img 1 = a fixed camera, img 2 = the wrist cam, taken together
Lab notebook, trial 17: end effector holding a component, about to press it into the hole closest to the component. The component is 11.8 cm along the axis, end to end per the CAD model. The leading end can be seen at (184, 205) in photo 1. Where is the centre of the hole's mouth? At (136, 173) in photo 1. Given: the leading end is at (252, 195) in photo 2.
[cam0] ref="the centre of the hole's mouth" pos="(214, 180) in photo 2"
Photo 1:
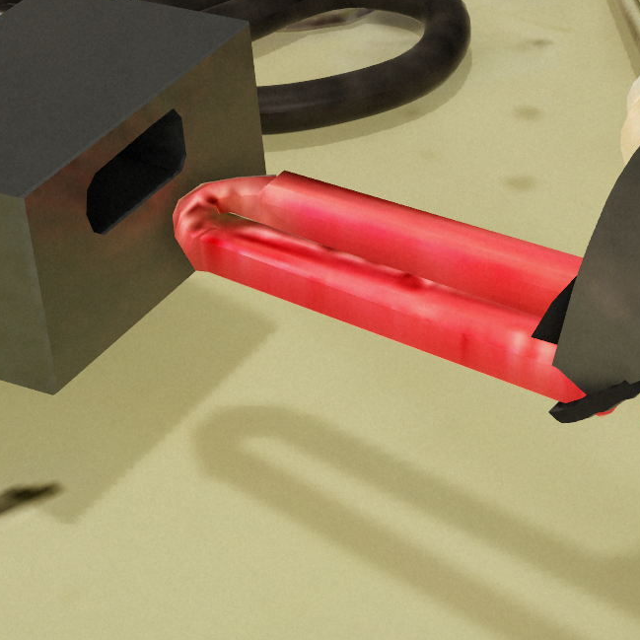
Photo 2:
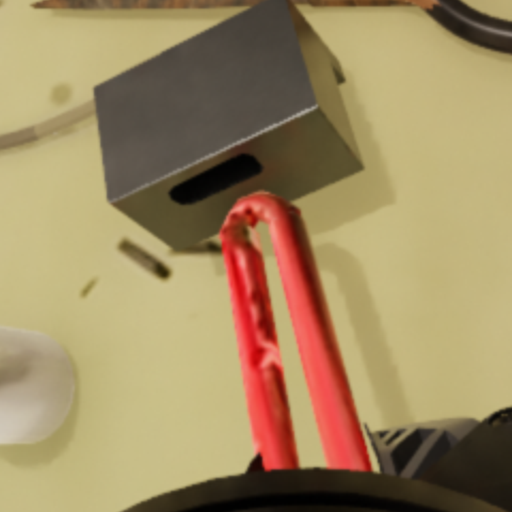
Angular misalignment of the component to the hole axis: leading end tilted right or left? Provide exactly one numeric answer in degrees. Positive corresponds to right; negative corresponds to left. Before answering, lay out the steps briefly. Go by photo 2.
Leading end at (252, 195)
50 mm back along its center line: (291, 387)
If it were straight, that would be at (296, 380)
The difference has a component of 5.4 px left
At about 4.52 px/mm, that's 5.4 / 4.52 = 1.2 mm
Its rear end leans asin(1.2 / 50) = 1° that way, so its leading end points right
Answer: 1
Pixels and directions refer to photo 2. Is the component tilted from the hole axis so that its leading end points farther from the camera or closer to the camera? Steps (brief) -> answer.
Leading end at (252, 195)
50 mm back along its center line: (291, 387)
If it were straight, that would be at (296, 380)
The difference has a component of 5.6 px farther from the camera
At about 1.61 px/mm, that's 5.6 / 1.61 = 3.5 mm
Its rear end leans asin(3.5 / 50) = 4° that way, so its leading end points closer to the camera
Answer: Closer
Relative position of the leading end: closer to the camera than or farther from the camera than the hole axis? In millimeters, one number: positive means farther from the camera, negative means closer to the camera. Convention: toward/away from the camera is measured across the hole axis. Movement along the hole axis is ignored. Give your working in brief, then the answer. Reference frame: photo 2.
Photo 2: leading end at (252, 195), hole at (214, 180)
Photo 1: leading end at (184, 205), hole at (136, 173)
Let g be the gap along the axis, d the offset away from photo 2's camera, and s the offset to the right in photo 2
s ≈ 8.5 mm
In photo 2 it looks 5.5 mm out along the axis: 0.82 g + 0.57 d - 0.01 s = 5.5
In photo 1 it looks 3.0 mm across the axis (down is positive): 0.97 d - 0.24 s = 3.0
Solving: g = 3.2 mm, d = 5.2 mm
Answer: 5.2
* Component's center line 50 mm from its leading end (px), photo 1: (480, 303)
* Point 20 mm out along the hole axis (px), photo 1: (253, 200)
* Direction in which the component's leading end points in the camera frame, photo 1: [-0.84, -0.29, 0.46]
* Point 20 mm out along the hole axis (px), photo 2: (228, 249)
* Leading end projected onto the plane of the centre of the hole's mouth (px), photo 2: (250, 185)
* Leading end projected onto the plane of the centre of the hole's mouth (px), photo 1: (166, 201)
